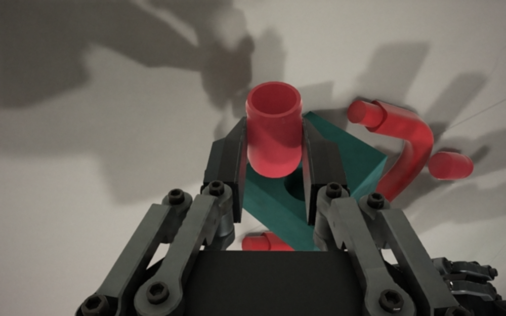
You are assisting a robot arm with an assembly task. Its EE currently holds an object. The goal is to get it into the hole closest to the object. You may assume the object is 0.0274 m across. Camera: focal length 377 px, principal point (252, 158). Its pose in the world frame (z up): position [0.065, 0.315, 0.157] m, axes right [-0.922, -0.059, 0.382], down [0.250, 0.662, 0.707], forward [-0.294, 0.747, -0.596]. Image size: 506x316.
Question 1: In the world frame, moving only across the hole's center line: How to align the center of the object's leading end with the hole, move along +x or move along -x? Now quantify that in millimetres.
18.1 mm -x
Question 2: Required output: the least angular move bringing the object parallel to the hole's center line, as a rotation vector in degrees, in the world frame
[-1, 0, 0]
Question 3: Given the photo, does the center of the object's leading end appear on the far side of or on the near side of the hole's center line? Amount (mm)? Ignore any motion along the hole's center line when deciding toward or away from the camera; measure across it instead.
3.3 mm to the near side
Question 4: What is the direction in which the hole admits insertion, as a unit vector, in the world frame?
[-0.12, 0.99, 0.00]
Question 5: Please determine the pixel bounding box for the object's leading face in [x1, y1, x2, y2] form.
[249, 141, 299, 179]
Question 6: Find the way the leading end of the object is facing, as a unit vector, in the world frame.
[-0.11, 0.99, 0.01]
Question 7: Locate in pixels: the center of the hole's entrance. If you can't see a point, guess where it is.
(308, 180)
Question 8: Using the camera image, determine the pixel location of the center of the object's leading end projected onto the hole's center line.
(311, 156)
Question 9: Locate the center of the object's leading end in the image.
(274, 159)
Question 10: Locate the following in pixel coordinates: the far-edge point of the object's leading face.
(276, 141)
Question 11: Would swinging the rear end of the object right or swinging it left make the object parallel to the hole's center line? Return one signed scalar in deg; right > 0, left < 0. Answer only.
0
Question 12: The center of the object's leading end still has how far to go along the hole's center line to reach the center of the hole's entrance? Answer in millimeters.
21.7 mm
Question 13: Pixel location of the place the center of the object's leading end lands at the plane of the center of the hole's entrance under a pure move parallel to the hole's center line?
(274, 183)
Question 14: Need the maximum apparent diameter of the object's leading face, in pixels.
50
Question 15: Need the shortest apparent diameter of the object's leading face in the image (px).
38
